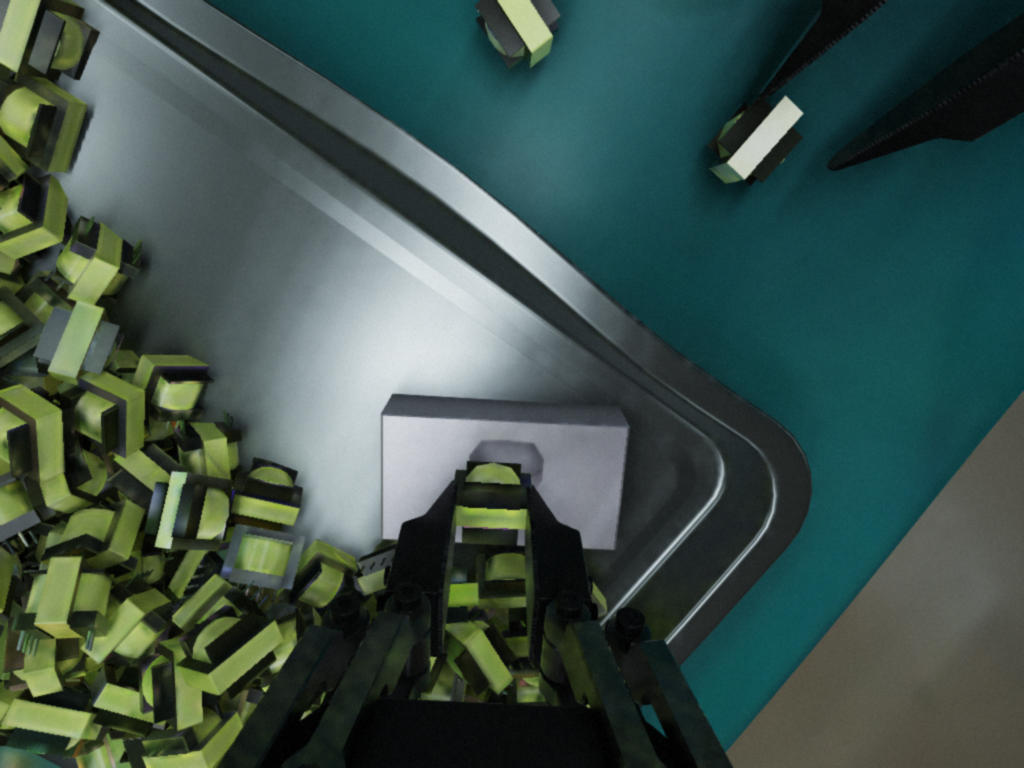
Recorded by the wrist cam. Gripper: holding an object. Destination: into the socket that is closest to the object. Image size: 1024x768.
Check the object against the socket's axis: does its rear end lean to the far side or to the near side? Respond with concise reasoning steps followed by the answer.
If it were straight, the object would be seen about 25° from end-on
It's seen about 36° from end-on
Its rear end leans 36 - 25 = 11° to the far side, so its leading end points to the near side
So: far side
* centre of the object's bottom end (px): (493, 481)
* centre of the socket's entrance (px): (505, 468)
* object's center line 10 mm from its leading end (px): (491, 500)
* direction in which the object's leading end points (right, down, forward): [0.01, -0.45, 0.89]
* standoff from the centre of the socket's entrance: 11.5 mm
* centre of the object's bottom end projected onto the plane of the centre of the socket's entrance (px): (493, 466)
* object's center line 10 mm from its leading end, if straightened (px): (492, 495)
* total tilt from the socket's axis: 10°
